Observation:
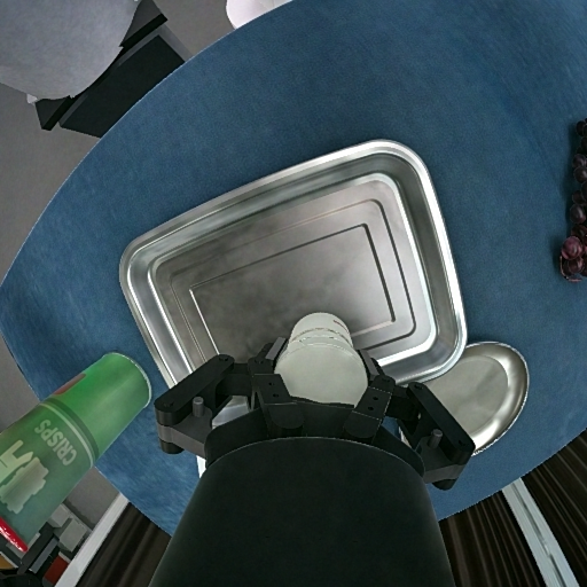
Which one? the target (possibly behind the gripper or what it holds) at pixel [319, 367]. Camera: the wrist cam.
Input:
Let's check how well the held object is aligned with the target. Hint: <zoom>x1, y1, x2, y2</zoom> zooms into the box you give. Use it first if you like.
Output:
<zoom>230, 300, 390, 460</zoom>
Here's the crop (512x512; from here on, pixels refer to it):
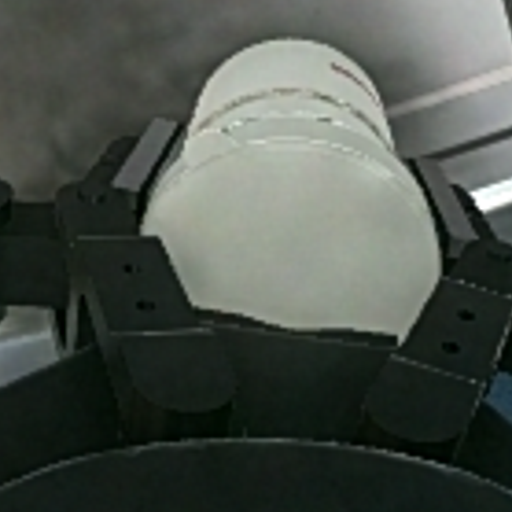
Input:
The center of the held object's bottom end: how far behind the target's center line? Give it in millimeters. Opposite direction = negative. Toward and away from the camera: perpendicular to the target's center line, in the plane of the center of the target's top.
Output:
-2
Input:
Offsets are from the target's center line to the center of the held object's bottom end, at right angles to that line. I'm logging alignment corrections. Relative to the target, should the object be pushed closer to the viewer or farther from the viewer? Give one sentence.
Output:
It should be pushed farther from the viewer.
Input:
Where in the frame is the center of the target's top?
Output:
[286, 217]
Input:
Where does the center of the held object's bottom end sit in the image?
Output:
[287, 251]
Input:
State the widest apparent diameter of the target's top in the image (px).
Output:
229
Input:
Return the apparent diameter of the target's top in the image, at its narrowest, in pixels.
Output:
199
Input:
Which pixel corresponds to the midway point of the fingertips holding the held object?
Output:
[288, 187]
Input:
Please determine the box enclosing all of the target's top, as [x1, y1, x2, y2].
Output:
[172, 111, 401, 311]
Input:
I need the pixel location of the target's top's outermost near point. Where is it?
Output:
[289, 110]
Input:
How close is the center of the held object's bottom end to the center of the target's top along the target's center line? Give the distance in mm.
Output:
17 mm
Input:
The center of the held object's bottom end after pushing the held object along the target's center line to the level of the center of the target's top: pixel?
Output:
[288, 208]
